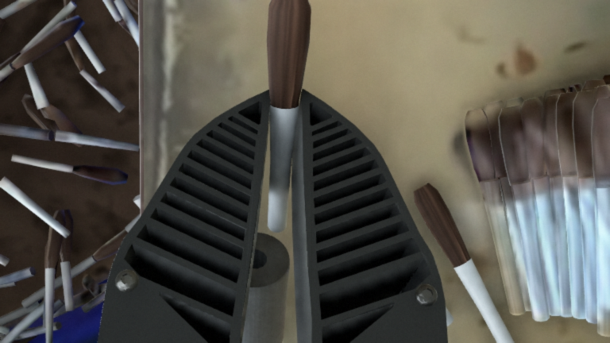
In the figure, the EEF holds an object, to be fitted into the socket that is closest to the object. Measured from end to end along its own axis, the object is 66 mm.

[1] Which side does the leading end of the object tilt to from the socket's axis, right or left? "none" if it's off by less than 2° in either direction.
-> none
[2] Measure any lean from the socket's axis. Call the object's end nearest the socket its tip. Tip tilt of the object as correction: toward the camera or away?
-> As correction, the tip should be tilted 4° toward the camera.
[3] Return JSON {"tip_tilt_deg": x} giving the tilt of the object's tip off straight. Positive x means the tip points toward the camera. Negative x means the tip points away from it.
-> {"tip_tilt_deg": -4}
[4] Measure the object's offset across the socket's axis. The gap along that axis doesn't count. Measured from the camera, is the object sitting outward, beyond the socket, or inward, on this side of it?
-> Outward
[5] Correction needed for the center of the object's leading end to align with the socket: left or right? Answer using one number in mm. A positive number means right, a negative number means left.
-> -4.9
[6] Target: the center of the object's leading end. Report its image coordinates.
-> (276, 225)
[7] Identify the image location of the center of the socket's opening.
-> (254, 258)
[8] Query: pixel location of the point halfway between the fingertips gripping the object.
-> (282, 130)
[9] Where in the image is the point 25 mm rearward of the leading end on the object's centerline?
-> (280, 154)
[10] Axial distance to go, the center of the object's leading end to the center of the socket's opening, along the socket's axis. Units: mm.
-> 2.6 mm
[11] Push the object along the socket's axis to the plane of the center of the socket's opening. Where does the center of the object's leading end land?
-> (276, 232)
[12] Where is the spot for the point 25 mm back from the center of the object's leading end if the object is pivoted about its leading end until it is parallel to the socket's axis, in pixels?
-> (281, 149)
